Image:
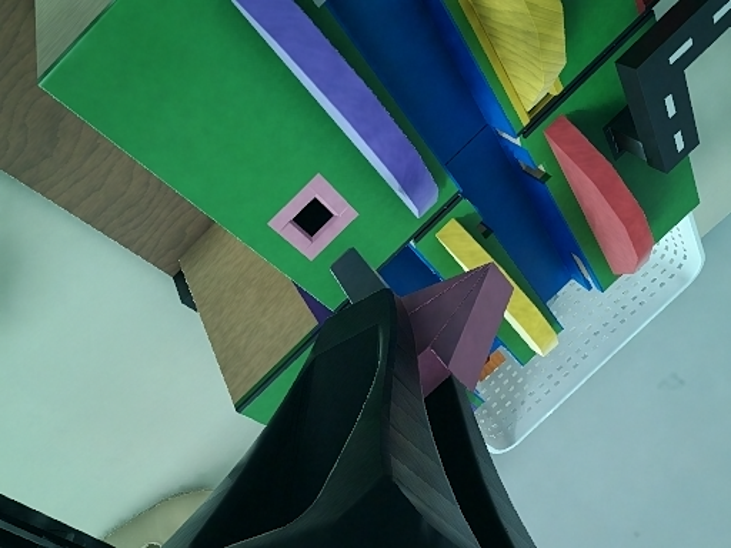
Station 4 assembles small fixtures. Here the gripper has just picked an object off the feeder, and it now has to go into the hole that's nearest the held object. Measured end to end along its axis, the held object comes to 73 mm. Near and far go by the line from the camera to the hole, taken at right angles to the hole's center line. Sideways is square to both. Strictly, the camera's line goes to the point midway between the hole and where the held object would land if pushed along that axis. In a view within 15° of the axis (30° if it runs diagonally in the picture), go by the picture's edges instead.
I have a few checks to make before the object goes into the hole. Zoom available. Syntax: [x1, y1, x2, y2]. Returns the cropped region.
[270, 150, 460, 340]
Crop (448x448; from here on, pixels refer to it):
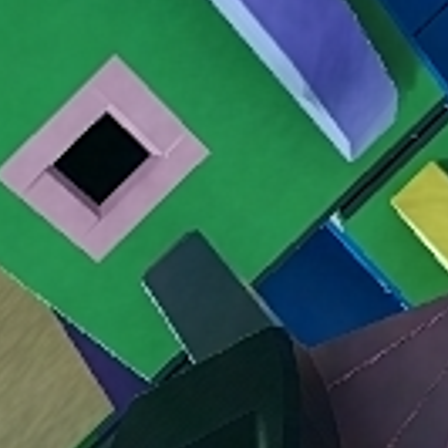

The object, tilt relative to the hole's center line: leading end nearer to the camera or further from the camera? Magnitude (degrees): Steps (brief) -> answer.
If it were straight, the object would be seen about 41° from end-on
It's seen about 27° from end-on
Its rear end leans 41 - 27 = 14° nearer to the camera, so its leading end points further from the camera
=> 14° further

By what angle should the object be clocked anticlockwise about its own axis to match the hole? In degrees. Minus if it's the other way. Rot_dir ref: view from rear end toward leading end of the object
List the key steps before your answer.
Across its leading end, its midline runs from (161, 289) to (207, 246)
Matched to the hole, that would run from (162, 290) to (207, 245)
So it's rolled about 1° clockwise
=> 1

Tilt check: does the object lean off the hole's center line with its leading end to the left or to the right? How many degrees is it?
1° right

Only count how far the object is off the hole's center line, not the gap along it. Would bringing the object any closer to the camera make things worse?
No

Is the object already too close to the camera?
No
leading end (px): (184, 268)
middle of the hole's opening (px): (106, 163)
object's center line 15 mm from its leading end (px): (217, 312)
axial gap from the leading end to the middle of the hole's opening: 25.7 mm
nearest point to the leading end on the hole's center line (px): (178, 251)
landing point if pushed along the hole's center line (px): (112, 178)
